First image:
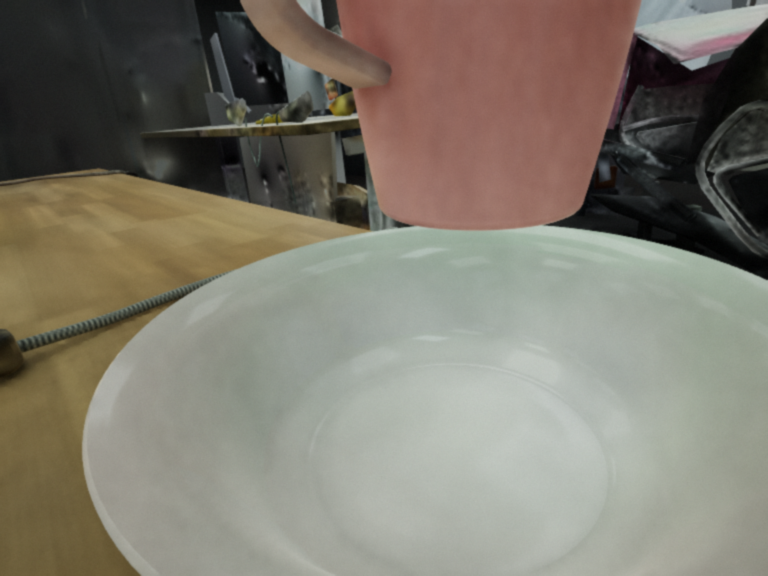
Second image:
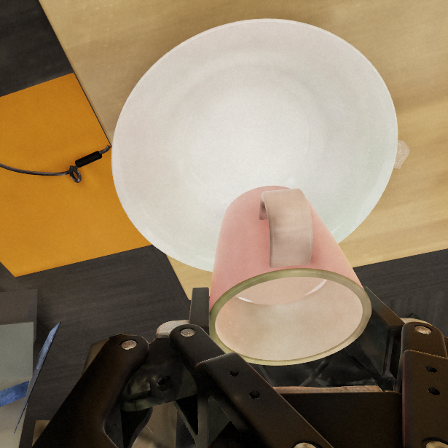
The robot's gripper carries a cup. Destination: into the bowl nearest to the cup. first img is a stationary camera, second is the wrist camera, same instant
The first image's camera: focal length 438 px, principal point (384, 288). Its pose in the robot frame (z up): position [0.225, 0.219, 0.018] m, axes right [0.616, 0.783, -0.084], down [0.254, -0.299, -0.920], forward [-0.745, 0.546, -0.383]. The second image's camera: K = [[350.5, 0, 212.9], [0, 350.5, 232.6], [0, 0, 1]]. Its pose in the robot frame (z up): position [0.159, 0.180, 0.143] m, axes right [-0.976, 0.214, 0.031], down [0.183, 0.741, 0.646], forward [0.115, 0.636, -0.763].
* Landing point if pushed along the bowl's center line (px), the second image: (261, 198)
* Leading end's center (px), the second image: (267, 221)
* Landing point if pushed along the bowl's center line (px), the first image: (476, 286)
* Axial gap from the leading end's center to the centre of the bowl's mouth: 22 mm
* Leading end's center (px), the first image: (476, 206)
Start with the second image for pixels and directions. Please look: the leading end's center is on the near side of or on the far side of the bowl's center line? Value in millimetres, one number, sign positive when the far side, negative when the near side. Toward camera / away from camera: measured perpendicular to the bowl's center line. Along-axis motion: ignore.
14
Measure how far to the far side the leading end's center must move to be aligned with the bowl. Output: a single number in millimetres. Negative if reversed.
-14
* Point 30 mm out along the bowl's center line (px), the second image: (260, 211)
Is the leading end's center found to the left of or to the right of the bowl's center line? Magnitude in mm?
Right, 2 mm
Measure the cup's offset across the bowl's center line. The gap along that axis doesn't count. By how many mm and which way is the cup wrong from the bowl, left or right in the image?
2 mm right
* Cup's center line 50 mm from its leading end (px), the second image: (281, 294)
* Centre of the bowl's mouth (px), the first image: (447, 305)
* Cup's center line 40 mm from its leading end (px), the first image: (481, 26)
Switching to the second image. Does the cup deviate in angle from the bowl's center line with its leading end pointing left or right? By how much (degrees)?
Right, 1.3°
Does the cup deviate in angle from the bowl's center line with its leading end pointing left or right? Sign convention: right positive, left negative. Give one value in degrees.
1.3
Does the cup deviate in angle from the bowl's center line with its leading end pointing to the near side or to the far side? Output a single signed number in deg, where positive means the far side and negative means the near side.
-1.1
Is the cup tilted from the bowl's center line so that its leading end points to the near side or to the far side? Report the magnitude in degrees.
Near side, 1.1°
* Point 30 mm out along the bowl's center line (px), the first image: (444, 185)
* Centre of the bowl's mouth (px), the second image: (253, 179)
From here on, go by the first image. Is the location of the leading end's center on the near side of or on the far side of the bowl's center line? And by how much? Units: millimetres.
Far side, 12 mm
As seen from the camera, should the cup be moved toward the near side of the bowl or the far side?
near
